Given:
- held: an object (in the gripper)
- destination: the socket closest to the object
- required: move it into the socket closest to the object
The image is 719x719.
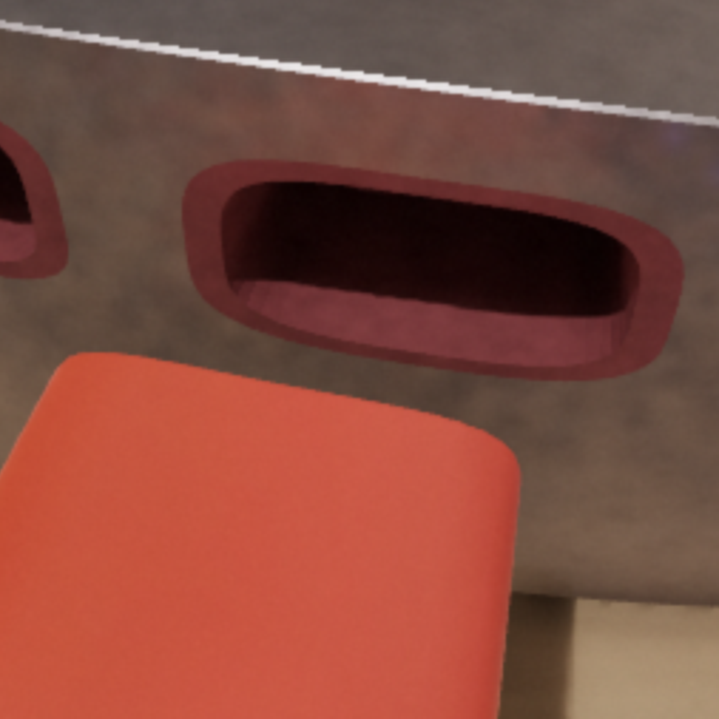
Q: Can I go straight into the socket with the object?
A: No. Move the object 8.2 mm right and 5.0 mm toward the camera. Then slide it straight in.
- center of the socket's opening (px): (424, 281)
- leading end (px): (279, 454)
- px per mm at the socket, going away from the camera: 7.5
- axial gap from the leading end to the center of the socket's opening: 20.6 mm
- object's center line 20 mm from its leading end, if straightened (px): (212, 660)
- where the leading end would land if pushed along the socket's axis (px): (334, 292)
